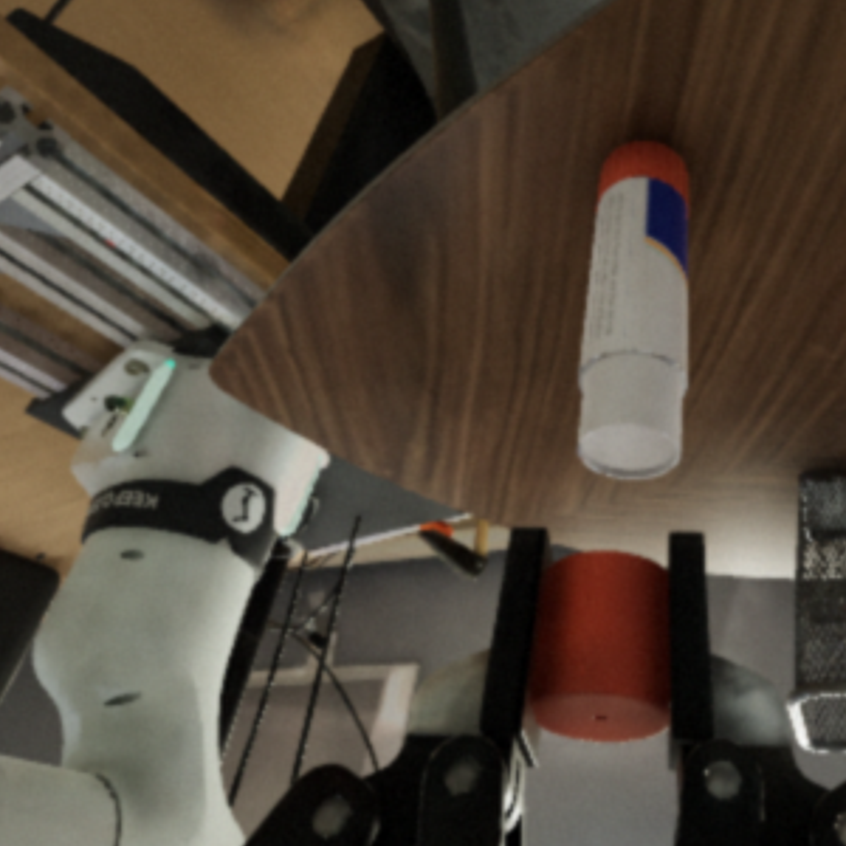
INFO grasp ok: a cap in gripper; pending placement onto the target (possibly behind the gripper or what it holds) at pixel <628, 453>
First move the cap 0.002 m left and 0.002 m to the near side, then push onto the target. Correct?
Not yet. That move goes the wrong way. Tilt the cap's rear end 7° to the far side, pivoting on its leading end. Move the cap 0.002 m right and 0.002 m to the near side. Then slide it straight on.
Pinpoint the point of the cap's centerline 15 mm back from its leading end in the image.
x=604, y=658
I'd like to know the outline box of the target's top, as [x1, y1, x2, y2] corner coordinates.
[576, 424, 680, 479]
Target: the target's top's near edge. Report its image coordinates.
x=630, y=424
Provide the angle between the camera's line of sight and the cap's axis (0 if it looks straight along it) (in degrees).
61
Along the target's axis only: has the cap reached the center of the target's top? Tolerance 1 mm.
no
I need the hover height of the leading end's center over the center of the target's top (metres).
0.030
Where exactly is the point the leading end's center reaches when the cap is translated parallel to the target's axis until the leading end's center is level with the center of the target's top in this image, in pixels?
x=617, y=457
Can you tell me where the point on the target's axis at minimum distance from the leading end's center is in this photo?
x=622, y=582
